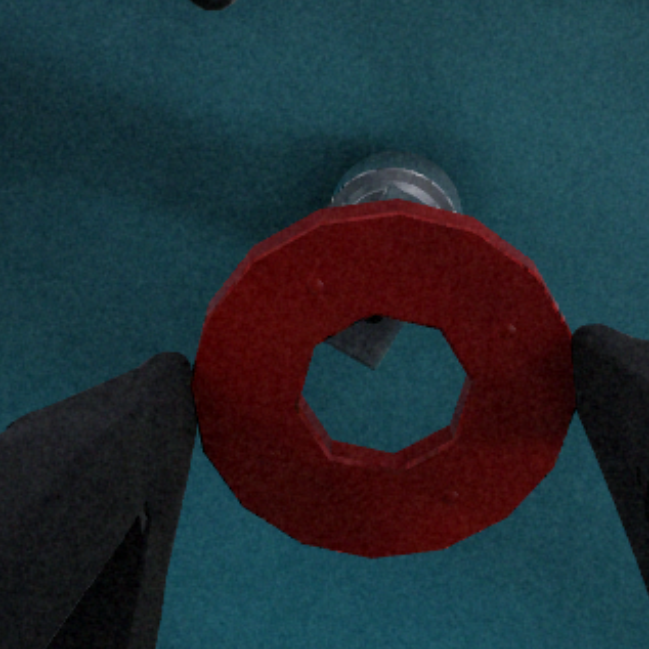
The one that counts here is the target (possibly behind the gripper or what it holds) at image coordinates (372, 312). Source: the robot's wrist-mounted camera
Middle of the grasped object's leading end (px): [383, 376]
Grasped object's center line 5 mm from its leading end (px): [385, 396]
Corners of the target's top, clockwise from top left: [373, 254], [425, 285], [371, 369], [320, 339]
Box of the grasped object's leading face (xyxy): [197, 200, 569, 535]
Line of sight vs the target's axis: 18°
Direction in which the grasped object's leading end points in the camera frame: [-0.02, -0.41, 0.91]
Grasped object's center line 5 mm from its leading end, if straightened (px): [380, 391]
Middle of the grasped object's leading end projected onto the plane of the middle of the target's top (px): [392, 328]

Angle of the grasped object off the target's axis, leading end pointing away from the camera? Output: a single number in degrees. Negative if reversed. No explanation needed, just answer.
-5

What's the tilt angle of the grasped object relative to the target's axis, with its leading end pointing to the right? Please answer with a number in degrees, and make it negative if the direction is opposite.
-7

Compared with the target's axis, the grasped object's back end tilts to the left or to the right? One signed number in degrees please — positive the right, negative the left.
7

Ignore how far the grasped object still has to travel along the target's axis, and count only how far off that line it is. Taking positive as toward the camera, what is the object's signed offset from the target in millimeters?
-1.4 mm

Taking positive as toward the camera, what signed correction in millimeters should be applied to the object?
+1.4 mm
